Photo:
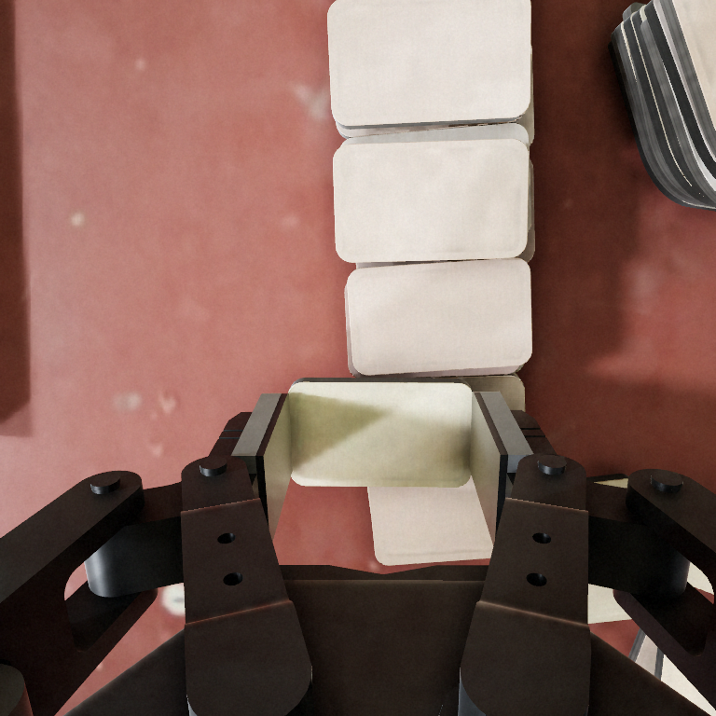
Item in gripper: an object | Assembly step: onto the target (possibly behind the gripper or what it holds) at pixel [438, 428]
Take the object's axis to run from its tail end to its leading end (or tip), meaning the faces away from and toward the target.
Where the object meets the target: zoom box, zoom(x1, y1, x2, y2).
zoom(160, 200, 590, 630)
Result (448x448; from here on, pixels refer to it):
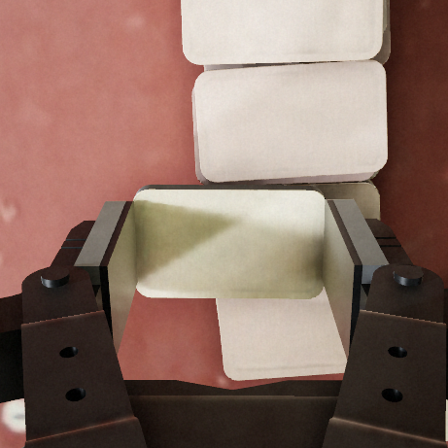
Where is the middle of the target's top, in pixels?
(290, 237)
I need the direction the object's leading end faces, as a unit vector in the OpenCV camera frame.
[0.03, -0.23, 0.97]
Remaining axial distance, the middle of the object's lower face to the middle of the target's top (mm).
8.6 mm
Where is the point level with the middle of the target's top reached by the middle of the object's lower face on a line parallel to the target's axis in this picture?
(229, 229)
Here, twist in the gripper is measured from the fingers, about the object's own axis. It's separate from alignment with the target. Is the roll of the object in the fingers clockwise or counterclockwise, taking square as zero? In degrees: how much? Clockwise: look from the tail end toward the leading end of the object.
1 degree clockwise
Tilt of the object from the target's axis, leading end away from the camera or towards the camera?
Towards
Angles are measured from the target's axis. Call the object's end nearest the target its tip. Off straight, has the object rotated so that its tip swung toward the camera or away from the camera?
Toward the camera
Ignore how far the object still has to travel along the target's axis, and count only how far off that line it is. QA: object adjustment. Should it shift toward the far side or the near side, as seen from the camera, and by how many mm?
Far side, 5.1 mm
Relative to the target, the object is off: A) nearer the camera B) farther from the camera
A
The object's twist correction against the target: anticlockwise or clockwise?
The twist correction is anticlockwise.
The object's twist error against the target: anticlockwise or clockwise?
The twist error is clockwise.
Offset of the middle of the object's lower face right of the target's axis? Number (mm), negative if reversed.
-15.7
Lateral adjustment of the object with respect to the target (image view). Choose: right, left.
Right
